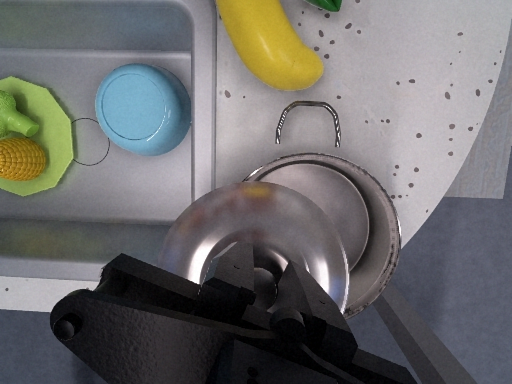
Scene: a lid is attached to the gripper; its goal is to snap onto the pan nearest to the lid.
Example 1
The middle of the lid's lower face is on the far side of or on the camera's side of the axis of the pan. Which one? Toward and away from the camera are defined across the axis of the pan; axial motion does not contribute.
far side
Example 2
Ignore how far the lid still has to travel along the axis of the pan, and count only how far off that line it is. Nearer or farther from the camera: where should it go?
nearer
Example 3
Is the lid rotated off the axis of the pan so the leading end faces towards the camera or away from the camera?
away
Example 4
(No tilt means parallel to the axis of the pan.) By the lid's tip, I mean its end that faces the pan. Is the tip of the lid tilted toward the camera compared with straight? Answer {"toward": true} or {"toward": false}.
{"toward": false}
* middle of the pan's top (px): (307, 244)
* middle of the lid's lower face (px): (254, 277)
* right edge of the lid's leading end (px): (348, 270)
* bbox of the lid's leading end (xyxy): [155, 181, 348, 376]
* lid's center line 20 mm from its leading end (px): (256, 288)
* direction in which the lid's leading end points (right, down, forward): [-0.05, 0.05, 1.00]
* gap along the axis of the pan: 0.0134 m
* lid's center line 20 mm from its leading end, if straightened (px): (251, 297)
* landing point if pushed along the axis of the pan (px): (255, 267)
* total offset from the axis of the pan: 0.0313 m
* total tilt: 13°
